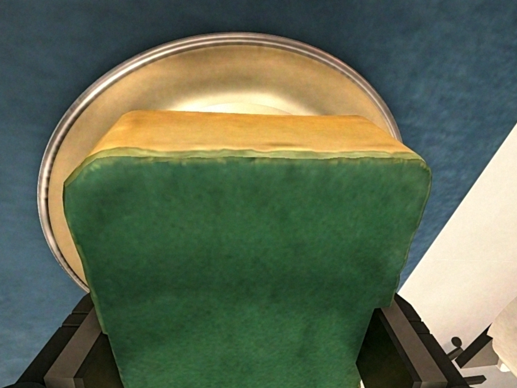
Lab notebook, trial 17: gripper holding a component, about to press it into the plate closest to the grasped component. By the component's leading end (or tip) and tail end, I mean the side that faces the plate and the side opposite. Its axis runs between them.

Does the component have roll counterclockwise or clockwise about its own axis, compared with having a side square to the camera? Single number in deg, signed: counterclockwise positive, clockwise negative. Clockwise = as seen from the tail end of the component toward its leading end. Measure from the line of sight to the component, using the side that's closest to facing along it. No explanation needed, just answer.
-10.2

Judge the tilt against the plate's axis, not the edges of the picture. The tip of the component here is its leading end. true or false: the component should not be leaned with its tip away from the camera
true

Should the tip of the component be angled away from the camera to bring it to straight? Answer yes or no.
no

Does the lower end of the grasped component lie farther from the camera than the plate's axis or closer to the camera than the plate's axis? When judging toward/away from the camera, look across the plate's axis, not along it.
Closer

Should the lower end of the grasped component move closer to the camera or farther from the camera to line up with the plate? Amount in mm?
Farther, 1 mm

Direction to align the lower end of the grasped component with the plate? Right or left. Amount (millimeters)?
Right, 2 mm

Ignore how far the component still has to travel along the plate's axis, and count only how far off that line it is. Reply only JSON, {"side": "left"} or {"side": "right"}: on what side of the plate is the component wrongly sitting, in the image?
{"side": "left"}
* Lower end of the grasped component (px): [244, 275]
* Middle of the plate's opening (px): [242, 230]
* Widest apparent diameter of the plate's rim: 354 px
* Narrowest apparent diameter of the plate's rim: 280 px
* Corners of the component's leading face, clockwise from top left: [103, 104], [381, 114], [316, 362], [152, 384]
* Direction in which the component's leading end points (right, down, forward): [-0.18, -0.49, 0.85]
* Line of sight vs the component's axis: 44.2°
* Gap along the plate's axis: 24 mm
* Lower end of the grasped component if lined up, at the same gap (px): [251, 276]
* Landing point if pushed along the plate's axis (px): [236, 229]
